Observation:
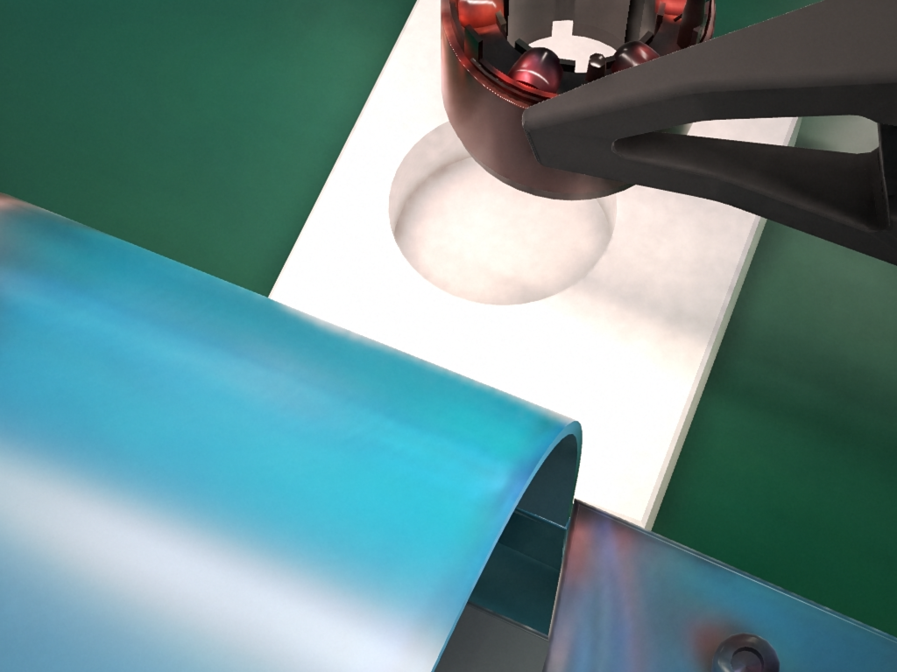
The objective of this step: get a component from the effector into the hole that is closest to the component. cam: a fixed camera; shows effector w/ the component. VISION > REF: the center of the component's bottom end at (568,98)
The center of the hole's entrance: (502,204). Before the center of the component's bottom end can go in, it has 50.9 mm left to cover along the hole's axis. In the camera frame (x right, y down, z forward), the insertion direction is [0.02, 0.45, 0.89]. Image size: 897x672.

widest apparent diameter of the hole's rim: 228 px
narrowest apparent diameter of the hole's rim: 195 px
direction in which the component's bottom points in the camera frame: [0.00, 0.45, 0.89]
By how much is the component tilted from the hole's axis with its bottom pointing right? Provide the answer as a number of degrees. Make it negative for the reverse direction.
-1
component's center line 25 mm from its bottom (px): (576,19)
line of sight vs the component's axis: 35°
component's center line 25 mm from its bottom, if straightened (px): (573,20)
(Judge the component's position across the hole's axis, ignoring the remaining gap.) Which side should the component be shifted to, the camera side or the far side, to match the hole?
The far side, 6.2 mm.
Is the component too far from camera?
No
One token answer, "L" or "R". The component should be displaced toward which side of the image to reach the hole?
L
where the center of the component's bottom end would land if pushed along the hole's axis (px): (560,230)
